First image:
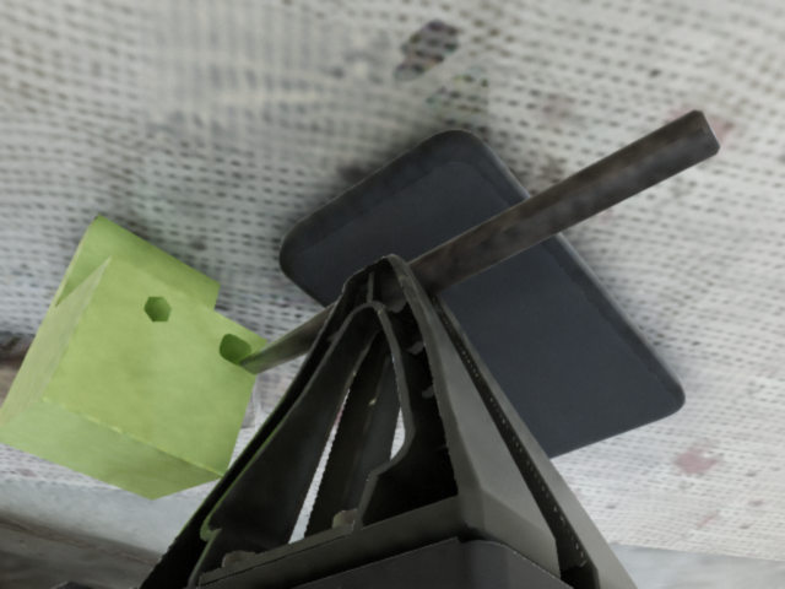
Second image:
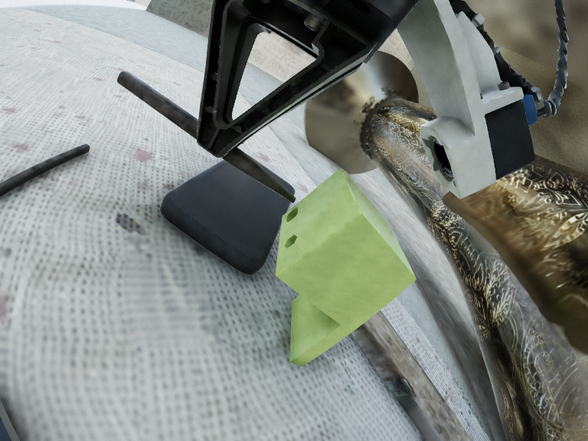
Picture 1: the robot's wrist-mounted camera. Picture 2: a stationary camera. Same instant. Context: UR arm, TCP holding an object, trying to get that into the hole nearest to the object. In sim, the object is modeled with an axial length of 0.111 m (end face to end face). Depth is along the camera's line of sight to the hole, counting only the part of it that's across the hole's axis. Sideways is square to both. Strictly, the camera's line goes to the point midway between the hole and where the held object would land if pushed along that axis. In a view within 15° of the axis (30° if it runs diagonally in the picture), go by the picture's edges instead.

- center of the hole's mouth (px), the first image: (235, 350)
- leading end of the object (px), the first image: (248, 368)
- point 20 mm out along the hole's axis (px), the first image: (281, 325)
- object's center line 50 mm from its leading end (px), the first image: (414, 281)
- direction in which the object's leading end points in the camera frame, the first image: [-0.78, 0.40, 0.47]
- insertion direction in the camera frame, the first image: [-0.66, 0.33, 0.67]
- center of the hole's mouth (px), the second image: (292, 214)
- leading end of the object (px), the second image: (294, 200)
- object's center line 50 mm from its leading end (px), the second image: (206, 135)
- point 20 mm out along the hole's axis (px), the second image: (260, 184)
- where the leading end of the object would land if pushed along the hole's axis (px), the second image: (299, 205)
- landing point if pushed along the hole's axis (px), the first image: (240, 371)
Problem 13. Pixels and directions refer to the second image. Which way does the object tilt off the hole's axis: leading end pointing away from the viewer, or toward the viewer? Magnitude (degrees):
toward, 12°
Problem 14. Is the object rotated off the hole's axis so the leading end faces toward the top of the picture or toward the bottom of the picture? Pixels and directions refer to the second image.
up
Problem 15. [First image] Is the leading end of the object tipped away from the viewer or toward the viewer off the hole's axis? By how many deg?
toward, 14°
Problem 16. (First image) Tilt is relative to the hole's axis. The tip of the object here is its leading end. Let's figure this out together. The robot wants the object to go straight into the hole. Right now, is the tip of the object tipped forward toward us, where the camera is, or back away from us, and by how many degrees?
Forward toward us, 14 degrees.
